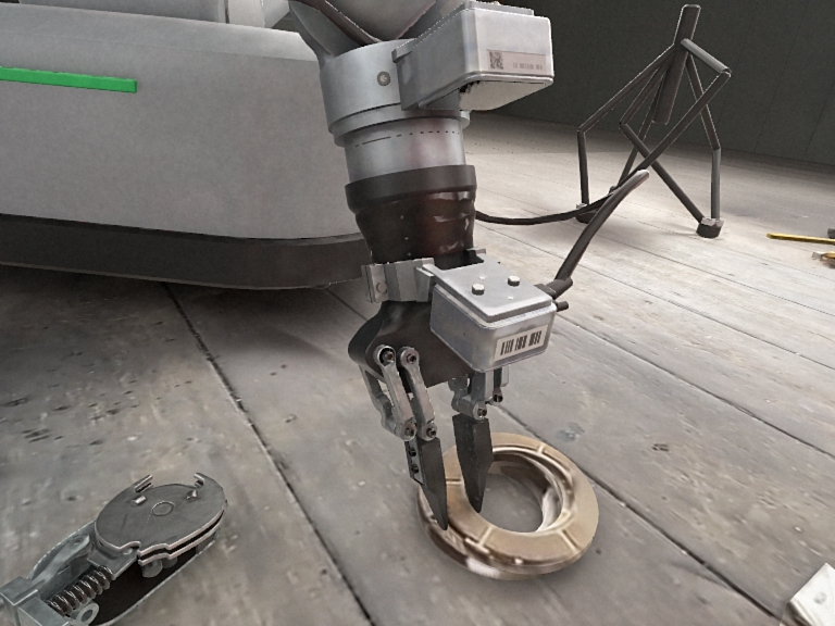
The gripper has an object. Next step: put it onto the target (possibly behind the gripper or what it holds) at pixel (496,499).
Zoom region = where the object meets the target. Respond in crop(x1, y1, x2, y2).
crop(360, 316, 670, 626)
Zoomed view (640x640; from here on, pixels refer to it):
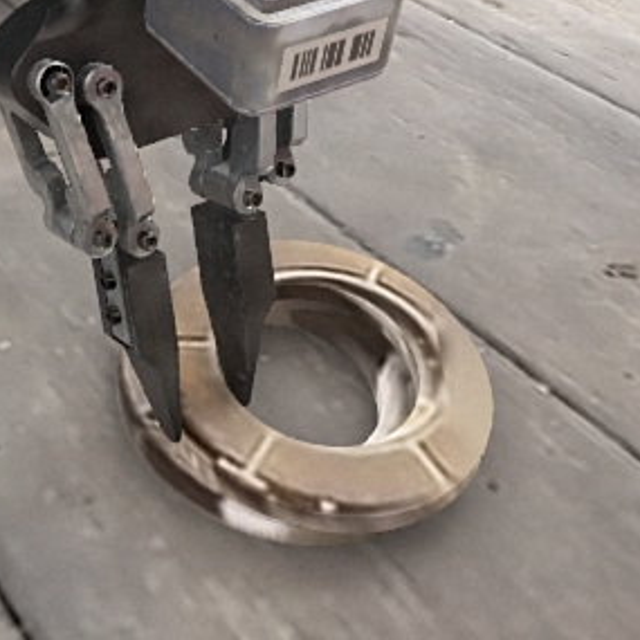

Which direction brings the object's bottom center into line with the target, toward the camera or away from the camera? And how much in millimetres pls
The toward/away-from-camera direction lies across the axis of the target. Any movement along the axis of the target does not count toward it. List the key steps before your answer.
Bottom at [313, 374], target at [282, 378]
Gap along the axis ≈ 5.5 mm
Pushed straight on, it lands at [310, 387]
Its miss has a component of 0.4 px toward the camera
Scale that way ≈ 2.37 px/mm
Offset = 0.4 / 2.37 = 0.2 mm
Answer: away, 0.2 mm

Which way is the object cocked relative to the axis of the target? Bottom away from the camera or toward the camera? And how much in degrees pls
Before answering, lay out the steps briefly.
If it were straight, the object would be seen about 46° from end-on
It's seen about 42° from end-on
Its tail end leans 46 - 42 = 4° toward the camera, so its bottom points away from the camera
Answer: away, 4 degrees

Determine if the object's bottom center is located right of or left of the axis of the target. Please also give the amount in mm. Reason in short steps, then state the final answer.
Bottom at [313, 374], target at [282, 378]
Gap along the axis ≈ 5.5 mm
Pushed straight on, it lands at [310, 387]
Its miss has a component of 28.9 px right
Scale that way ≈ 3.33 px/mm
Offset = 28.9 / 3.33 = 8.7 mm
Answer: right, 8.7 mm
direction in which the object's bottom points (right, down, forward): [-0.05, 0.87, 0.49]
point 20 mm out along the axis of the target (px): [292, 330]
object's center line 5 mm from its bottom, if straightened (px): [316, 362]
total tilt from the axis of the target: 4 degrees
